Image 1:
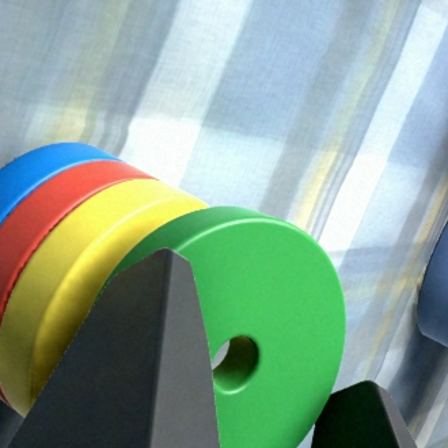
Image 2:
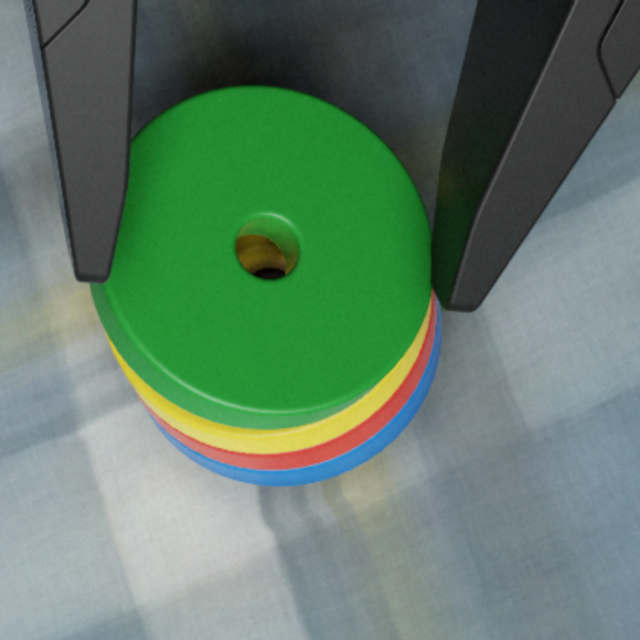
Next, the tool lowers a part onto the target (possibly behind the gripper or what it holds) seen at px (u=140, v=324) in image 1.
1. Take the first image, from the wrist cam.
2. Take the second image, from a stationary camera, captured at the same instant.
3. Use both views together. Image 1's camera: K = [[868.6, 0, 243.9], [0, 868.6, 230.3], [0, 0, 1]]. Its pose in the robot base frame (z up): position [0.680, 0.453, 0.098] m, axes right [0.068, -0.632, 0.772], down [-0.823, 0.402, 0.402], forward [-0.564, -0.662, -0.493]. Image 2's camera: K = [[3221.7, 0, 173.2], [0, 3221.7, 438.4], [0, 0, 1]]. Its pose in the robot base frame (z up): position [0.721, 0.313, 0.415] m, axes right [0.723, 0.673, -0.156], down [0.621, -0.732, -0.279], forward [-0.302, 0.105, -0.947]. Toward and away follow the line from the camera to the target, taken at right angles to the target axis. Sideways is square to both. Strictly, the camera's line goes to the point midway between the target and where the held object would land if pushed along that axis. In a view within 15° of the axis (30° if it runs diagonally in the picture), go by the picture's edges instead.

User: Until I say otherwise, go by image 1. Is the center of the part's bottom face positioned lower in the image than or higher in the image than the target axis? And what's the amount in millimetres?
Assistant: higher, 2.5 mm
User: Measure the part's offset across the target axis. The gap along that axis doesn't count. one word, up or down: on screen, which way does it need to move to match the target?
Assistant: down
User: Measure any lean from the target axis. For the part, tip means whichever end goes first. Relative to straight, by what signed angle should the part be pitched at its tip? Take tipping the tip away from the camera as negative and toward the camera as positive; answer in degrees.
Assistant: +21°
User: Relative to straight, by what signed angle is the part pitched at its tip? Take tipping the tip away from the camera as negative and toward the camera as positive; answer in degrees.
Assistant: -21°
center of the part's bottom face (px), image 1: [205, 345]
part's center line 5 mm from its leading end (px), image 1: [224, 357]
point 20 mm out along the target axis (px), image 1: [238, 387]
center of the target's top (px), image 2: [261, 278]
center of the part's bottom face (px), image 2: [253, 266]
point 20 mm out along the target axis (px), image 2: [240, 226]
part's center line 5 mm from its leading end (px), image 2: [263, 253]
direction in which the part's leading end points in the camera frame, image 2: [-0.21, 0.26, 0.94]
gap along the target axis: 12.2 mm
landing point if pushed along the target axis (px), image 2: [266, 297]
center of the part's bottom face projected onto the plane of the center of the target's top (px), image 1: [146, 309]
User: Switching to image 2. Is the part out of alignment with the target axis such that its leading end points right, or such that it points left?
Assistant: left
